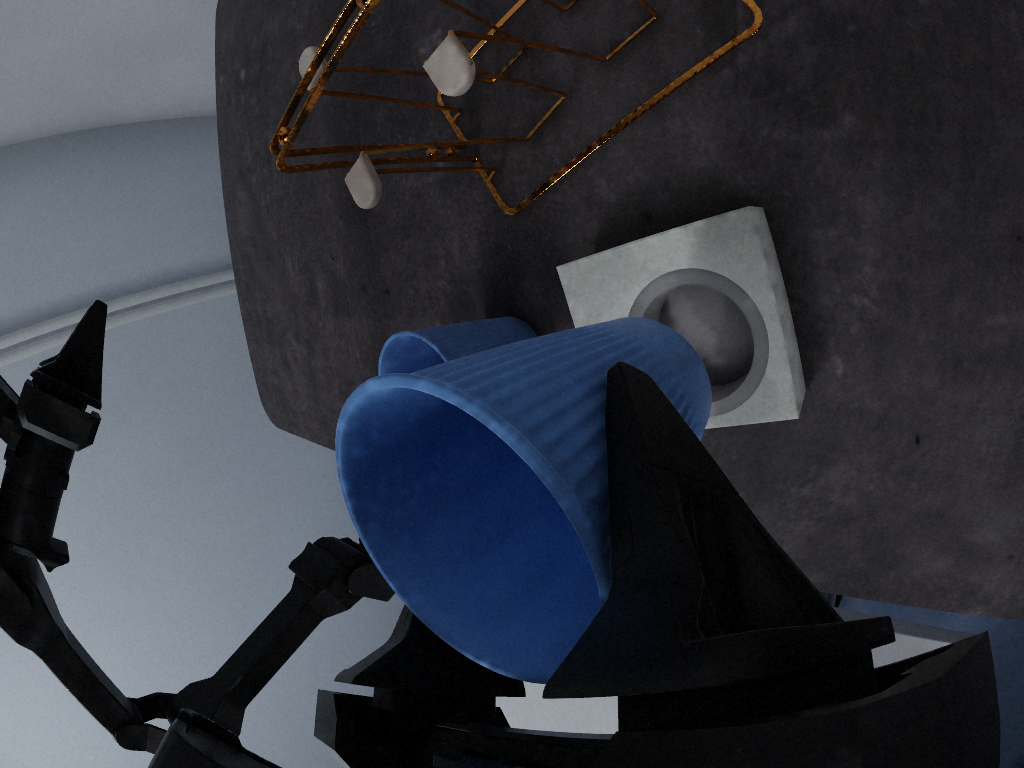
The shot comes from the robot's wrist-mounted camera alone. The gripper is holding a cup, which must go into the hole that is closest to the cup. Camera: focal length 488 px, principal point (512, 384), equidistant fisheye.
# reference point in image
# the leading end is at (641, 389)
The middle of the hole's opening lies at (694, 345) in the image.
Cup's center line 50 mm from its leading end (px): (577, 444)
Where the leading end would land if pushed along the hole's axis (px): (702, 338)

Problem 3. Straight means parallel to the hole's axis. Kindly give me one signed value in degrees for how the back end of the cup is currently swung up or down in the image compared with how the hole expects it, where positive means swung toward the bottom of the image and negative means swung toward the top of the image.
+2°

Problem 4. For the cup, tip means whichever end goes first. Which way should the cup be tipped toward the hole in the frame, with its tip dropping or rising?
dropping

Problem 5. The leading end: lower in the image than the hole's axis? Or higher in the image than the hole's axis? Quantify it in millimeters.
Higher, 5 mm

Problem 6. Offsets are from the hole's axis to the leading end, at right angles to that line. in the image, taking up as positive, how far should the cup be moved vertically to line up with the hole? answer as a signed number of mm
-5 mm
